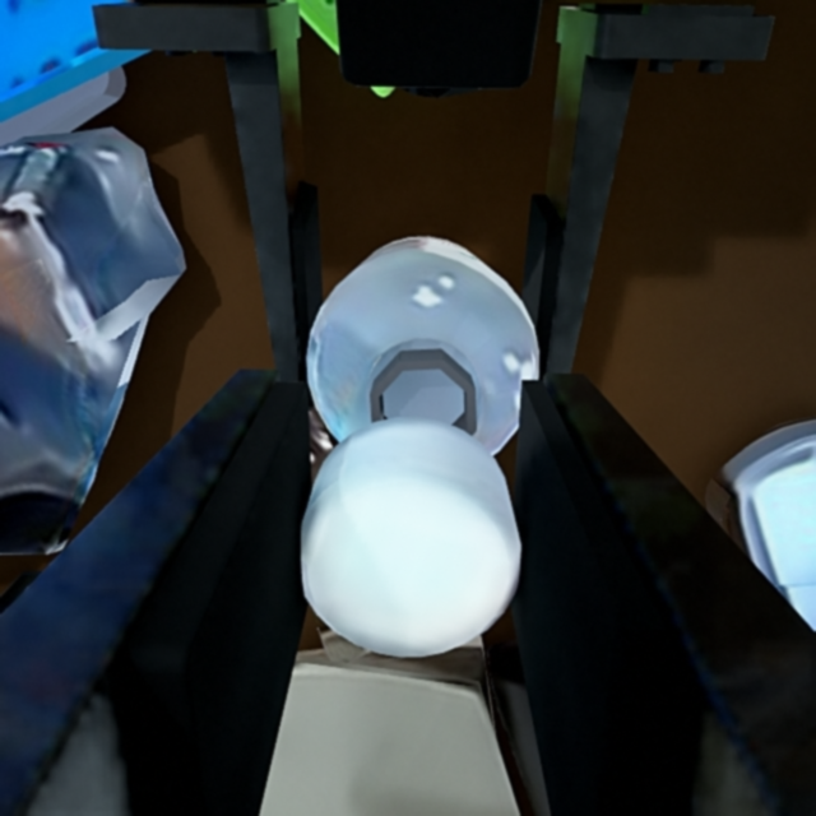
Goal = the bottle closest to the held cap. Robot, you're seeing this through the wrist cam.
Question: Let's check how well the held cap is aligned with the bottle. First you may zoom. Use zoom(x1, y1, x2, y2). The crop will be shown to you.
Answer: zoom(240, 280, 590, 630)
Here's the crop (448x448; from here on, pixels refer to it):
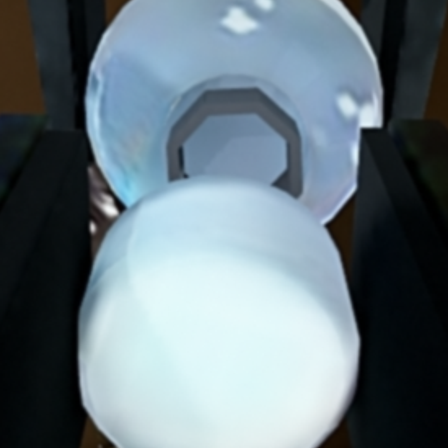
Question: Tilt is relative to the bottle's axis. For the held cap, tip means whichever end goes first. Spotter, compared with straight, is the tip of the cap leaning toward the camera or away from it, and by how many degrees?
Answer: Toward the camera, 4.5°
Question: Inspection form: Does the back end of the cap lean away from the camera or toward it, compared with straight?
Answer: The back end leans 4.5° away from the camera.
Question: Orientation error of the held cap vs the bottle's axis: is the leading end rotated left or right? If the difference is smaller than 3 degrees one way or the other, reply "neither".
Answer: neither
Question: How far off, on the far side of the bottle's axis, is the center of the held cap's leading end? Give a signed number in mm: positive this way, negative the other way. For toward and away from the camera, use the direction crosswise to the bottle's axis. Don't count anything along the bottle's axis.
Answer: +2.0
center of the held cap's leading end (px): (218, 293)
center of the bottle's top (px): (235, 170)
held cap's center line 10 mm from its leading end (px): (215, 354)
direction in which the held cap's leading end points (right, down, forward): [0.02, -0.34, 0.94]
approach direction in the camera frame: [0.01, -0.26, 0.96]
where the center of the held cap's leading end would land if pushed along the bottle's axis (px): (220, 186)
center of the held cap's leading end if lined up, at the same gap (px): (238, 271)
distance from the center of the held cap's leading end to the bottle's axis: 2.7 mm
